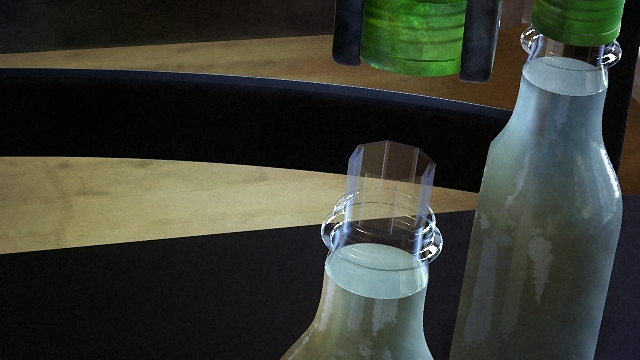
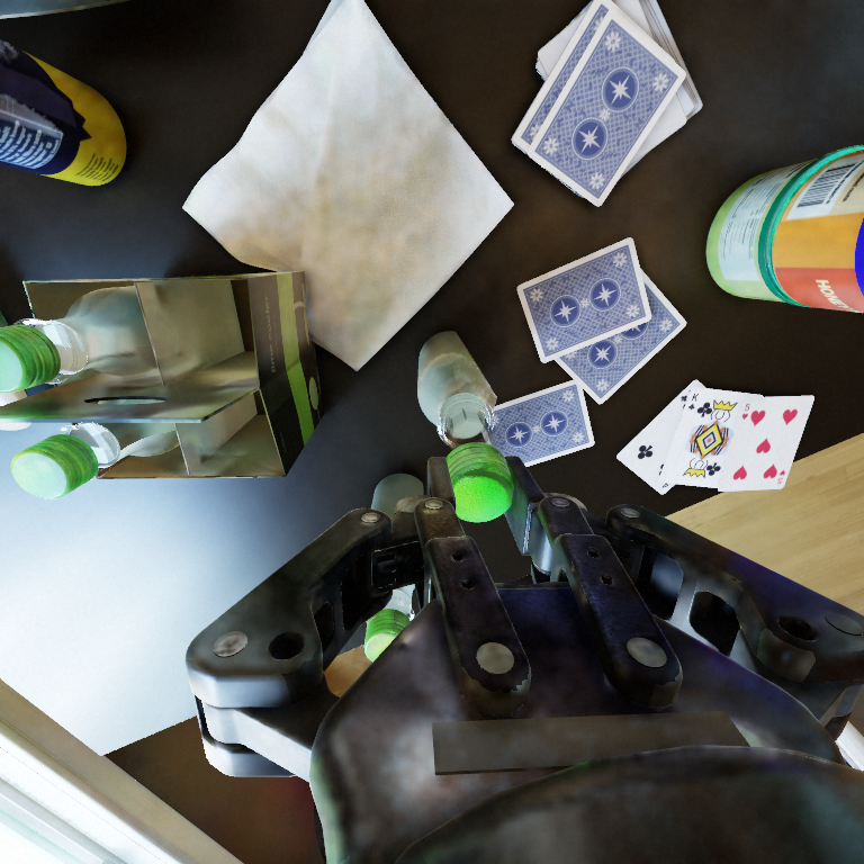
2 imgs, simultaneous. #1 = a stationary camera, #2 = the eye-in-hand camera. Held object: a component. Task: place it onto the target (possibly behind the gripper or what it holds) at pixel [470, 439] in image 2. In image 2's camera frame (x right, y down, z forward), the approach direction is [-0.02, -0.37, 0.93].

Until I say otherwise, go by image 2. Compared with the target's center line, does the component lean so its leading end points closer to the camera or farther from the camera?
Closer

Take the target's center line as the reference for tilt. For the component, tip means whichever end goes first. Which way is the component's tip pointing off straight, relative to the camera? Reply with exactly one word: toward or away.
toward

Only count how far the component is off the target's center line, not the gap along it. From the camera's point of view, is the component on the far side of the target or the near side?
The far side
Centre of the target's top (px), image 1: x=392, y=161
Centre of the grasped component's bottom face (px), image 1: x=412, y=59
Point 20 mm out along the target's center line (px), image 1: x=403, y=85
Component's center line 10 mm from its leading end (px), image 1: x=416, y=17
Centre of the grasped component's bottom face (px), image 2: x=474, y=469
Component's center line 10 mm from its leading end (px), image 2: x=477, y=484
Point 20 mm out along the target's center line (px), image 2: x=475, y=457
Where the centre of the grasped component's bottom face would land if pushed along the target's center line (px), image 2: x=467, y=443
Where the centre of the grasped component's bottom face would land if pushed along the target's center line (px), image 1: x=397, y=158

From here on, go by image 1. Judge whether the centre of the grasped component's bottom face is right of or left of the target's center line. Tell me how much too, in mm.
1 mm right
